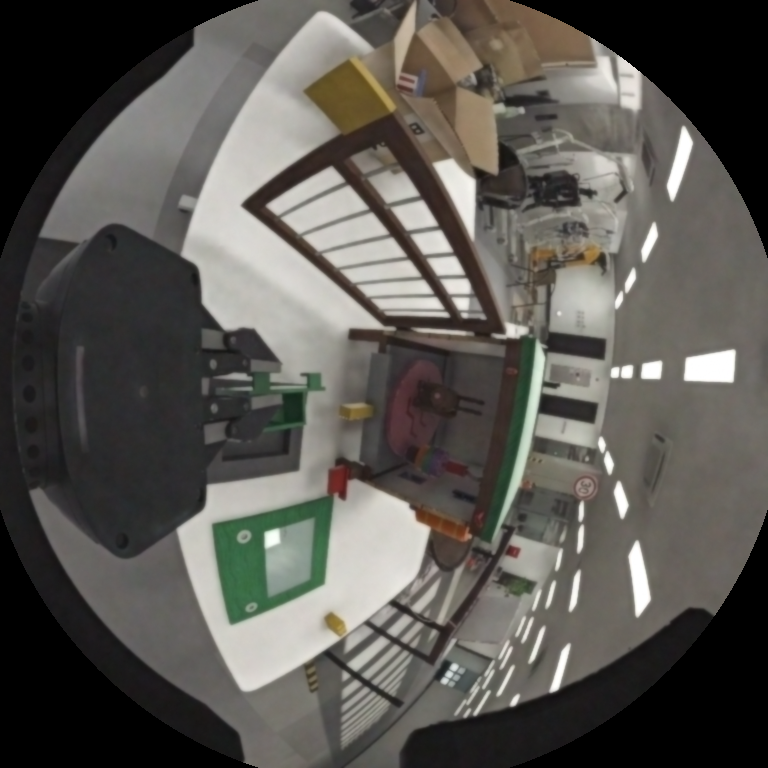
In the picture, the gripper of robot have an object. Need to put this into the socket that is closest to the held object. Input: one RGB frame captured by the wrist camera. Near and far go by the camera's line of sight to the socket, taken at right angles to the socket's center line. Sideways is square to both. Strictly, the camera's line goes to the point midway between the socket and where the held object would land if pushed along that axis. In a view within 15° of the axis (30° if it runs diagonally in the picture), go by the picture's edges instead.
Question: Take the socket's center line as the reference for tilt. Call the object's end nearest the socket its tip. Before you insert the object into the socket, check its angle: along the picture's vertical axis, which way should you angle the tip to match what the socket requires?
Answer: Up

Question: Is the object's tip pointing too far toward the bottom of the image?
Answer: Yes

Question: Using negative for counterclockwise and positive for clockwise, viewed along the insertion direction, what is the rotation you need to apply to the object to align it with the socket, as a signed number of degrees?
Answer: +4.5°

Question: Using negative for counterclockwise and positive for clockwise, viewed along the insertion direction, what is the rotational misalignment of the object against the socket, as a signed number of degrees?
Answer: -4.5°

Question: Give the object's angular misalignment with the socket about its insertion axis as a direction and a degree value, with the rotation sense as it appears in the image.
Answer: anticlockwise 4.5 deg

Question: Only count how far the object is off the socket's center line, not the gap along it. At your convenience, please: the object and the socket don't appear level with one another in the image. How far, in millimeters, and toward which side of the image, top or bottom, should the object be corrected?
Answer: Toward the bottom, 20.7 mm

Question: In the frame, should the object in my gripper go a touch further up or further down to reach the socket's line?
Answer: down

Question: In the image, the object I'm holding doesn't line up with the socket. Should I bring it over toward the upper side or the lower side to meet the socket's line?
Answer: lower

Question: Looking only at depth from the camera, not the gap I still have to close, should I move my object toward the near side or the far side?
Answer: Toward the far side.

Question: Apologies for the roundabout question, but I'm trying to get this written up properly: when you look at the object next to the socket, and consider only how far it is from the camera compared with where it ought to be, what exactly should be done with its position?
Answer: Move it farther from the camera
